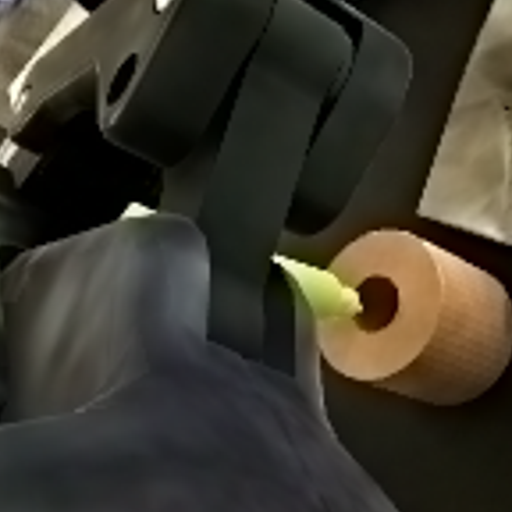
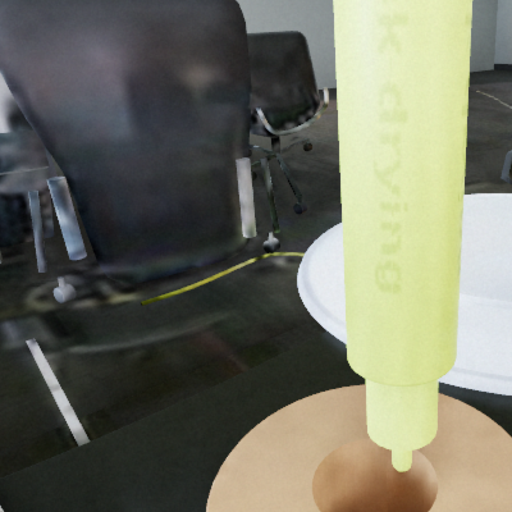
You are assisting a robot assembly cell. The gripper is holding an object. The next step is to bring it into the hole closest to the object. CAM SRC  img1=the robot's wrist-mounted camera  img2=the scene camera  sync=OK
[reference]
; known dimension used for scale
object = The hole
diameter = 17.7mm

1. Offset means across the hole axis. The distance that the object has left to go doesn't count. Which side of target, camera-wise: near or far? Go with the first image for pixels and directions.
Far.

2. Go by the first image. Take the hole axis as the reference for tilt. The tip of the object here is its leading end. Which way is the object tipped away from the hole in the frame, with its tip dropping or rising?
rising

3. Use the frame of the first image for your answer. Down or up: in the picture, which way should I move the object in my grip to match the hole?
up

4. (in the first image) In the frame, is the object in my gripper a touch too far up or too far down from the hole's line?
down
